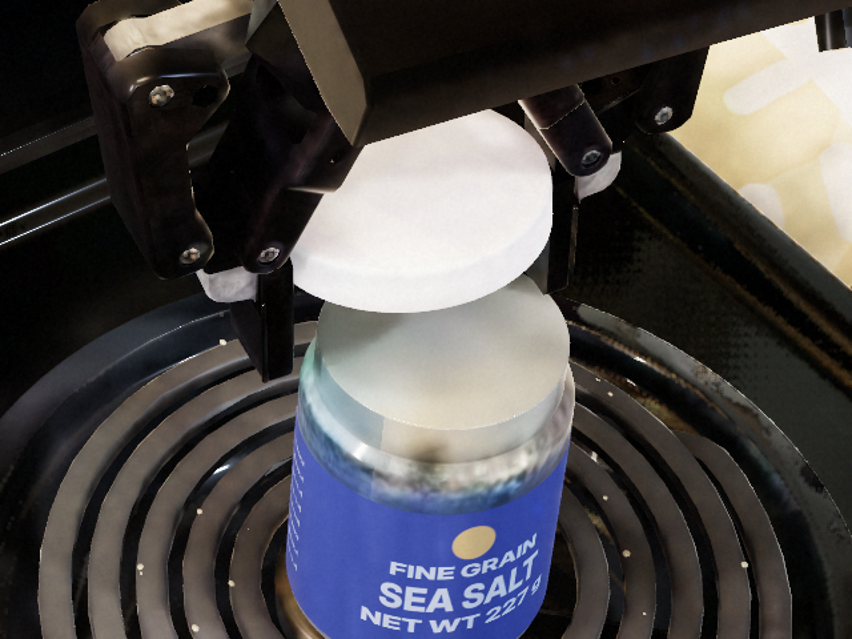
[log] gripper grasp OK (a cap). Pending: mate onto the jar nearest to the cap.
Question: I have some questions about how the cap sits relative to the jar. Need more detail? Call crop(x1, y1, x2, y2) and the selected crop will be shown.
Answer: crop(140, 90, 660, 610)
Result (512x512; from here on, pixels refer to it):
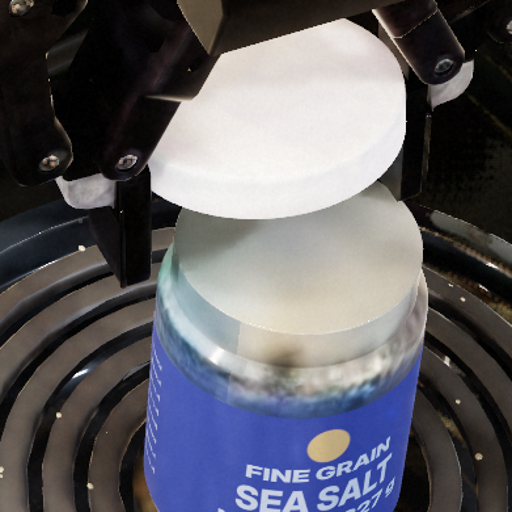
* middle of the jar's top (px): (298, 241)
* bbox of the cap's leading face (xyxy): [118, 40, 406, 221]
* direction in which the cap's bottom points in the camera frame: [0.03, 0.76, 0.64]
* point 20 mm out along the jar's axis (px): (306, 178)
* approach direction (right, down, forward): [-0.08, 0.71, 0.70]
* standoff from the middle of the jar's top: 26 mm
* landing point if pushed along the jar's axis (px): (253, 208)

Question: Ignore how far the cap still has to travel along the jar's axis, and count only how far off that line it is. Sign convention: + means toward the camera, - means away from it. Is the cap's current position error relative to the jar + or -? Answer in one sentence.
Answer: The error is -.

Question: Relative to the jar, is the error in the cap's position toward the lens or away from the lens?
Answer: Away from the lens

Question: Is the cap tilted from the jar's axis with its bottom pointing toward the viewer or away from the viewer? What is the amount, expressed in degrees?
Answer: toward, 4°

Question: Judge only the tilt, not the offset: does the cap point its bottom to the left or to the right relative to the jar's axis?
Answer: right

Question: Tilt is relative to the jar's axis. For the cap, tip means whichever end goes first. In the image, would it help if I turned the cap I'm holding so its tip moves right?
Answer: No

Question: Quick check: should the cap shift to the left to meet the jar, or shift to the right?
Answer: It should shift to the right.

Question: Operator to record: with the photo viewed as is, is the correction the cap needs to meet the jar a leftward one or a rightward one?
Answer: Rightward
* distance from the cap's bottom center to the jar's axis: 14 mm
